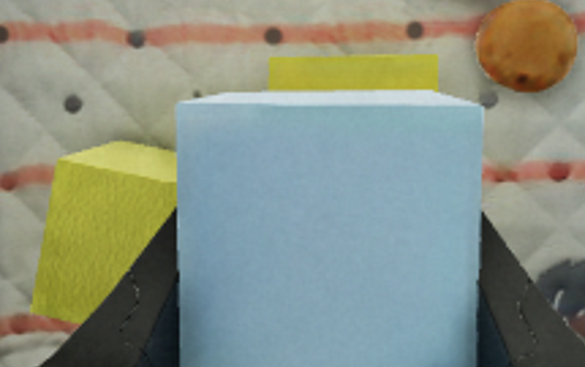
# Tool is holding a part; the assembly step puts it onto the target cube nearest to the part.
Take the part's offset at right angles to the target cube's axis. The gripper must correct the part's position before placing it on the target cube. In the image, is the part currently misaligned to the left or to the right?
To the left
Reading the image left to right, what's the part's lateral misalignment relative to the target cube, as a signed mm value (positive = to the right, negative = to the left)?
-8.1 mm
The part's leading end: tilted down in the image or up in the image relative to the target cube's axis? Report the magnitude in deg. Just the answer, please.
1° up
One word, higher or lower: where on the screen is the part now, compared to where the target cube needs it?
lower
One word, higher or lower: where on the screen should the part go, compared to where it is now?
higher
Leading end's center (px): (329, 191)
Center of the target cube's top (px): (352, 138)
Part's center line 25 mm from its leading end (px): (328, 212)
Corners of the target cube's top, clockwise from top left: (266, 54), (439, 53), (437, 223), (267, 221)
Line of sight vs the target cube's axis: 6°
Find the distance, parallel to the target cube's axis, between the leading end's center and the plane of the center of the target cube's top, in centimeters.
Hard to tell when looking along the axis: about 1.80 to 3.90 cm. A look from the side would settle it.
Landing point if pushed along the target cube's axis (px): (329, 173)
